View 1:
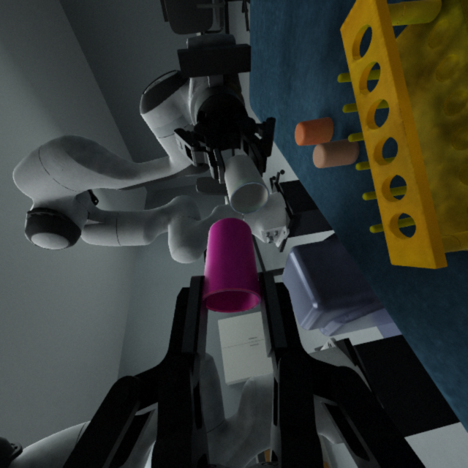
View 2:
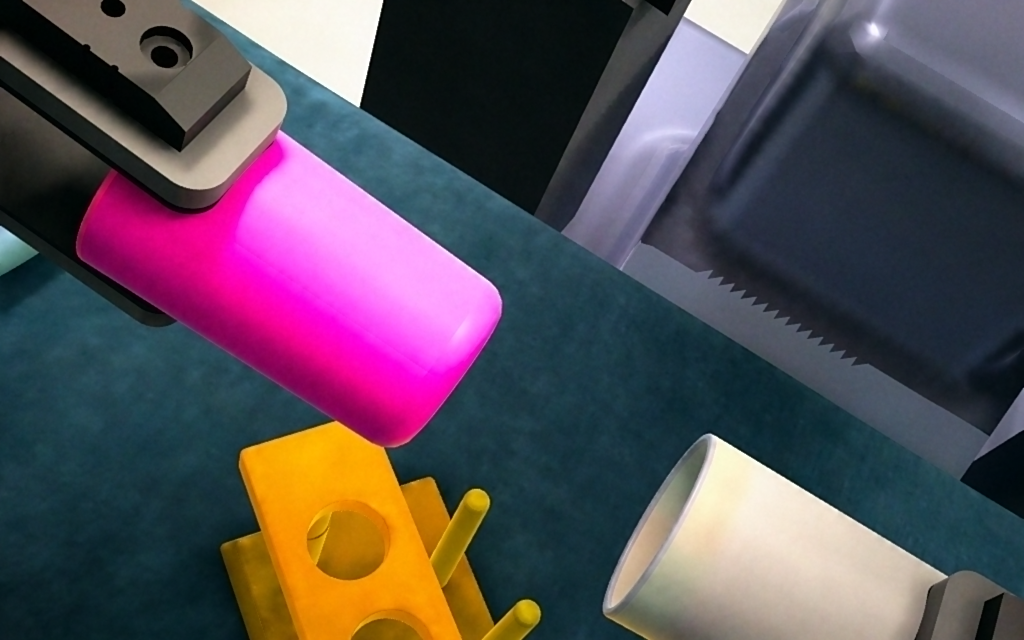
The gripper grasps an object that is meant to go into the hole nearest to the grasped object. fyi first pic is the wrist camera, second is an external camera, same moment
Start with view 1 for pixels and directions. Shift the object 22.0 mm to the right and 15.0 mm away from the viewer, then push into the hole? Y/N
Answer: No. Swing the object's tail end 9° to the right, pivoting on its leading end. Then make that move, and guide it straight in.
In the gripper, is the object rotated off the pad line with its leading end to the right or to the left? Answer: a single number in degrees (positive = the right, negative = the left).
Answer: 0
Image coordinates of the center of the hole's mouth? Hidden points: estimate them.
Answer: (249, 199)
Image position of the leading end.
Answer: (230, 229)
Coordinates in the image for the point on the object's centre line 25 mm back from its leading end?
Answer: (231, 259)
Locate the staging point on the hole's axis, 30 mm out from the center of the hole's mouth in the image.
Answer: (258, 223)
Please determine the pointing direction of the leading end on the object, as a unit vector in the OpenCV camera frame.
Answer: [-0.04, -0.77, 0.64]
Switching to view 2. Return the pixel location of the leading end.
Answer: (455, 378)
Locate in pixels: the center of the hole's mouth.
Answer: (656, 522)
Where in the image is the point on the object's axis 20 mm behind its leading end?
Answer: (346, 299)
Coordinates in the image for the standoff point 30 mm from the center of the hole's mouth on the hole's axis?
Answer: (507, 431)
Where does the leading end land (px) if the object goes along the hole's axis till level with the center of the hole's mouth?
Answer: (689, 521)
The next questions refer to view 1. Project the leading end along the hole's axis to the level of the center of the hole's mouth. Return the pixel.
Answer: (221, 194)
